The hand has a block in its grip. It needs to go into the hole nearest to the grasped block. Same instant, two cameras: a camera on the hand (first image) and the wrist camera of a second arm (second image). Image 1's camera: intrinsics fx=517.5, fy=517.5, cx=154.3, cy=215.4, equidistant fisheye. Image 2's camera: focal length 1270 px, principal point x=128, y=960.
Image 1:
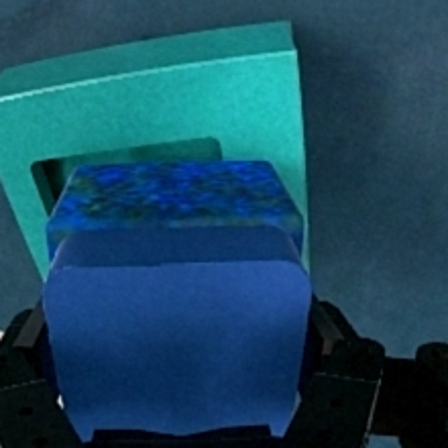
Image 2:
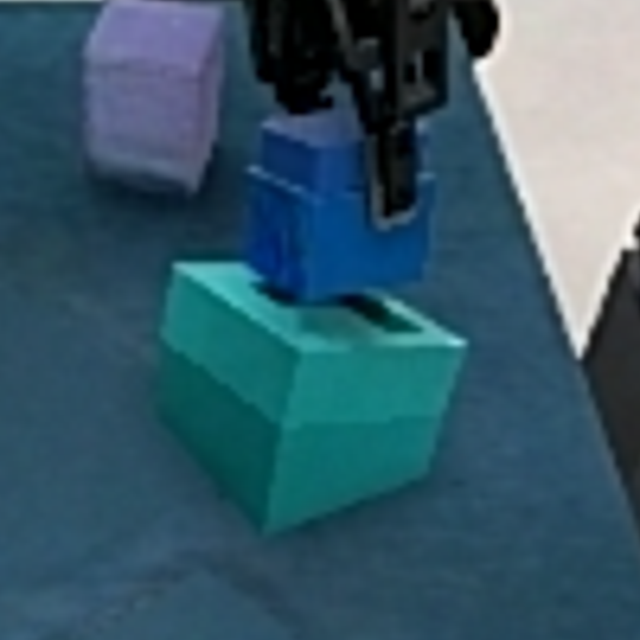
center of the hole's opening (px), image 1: x=140, y=228
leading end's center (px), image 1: x=175, y=252
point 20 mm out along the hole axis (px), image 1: x=132, y=265
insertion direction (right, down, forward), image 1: [0.10, -0.59, 0.80]
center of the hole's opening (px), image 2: x=337, y=308
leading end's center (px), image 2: x=333, y=273
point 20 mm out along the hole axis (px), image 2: x=349, y=263
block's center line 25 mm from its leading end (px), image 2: x=337, y=215
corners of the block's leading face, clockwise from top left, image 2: x=243, y=266, x=358, y=245, x=427, y=279, x=306, y=303
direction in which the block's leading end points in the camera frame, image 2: [0.05, 0.72, 0.70]
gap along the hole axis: 11.3 mm
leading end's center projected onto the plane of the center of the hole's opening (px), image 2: x=326, y=298
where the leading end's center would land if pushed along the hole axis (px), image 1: x=177, y=232
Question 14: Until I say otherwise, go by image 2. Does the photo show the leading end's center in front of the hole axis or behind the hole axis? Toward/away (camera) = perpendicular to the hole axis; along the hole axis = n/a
behind
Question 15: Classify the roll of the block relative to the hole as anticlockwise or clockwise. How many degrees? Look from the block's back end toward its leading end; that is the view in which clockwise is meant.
9° clockwise
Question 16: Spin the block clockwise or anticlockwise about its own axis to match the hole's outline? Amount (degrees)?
9° anticlockwise
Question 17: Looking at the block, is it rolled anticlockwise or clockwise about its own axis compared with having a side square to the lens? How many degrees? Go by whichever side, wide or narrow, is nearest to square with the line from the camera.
30° anticlockwise
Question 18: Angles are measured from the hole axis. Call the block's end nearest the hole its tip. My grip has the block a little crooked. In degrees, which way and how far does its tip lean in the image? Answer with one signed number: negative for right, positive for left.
-13°
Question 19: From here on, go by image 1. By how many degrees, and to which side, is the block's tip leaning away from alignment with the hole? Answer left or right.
3 degrees, left
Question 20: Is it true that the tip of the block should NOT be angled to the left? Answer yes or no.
yes
